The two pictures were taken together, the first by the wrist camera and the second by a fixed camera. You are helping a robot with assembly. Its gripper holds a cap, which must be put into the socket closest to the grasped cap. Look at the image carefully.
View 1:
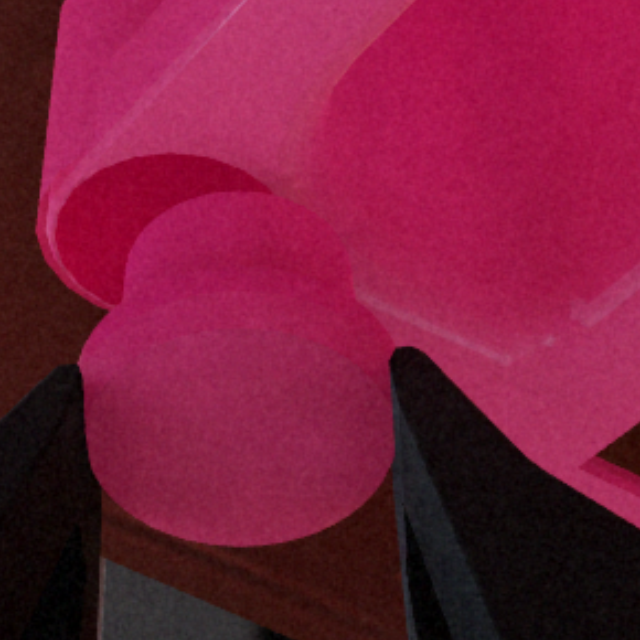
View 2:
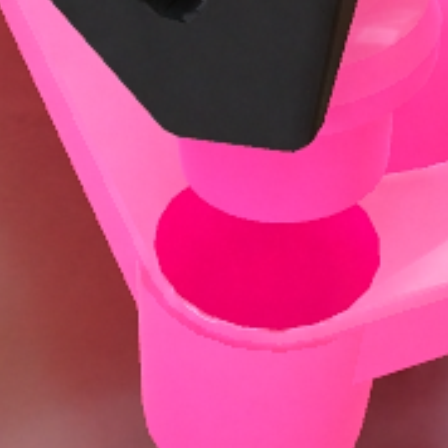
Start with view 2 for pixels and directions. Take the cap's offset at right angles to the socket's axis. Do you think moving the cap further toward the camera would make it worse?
No
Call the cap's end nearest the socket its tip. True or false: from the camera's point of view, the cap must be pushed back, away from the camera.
False
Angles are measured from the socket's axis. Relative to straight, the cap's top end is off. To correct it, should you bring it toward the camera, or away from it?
toward
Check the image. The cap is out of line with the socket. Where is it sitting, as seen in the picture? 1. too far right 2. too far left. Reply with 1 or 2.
1
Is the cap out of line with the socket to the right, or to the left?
right
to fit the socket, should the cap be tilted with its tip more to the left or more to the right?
left
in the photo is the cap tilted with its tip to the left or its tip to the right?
right
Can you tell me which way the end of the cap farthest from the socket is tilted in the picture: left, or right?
Left
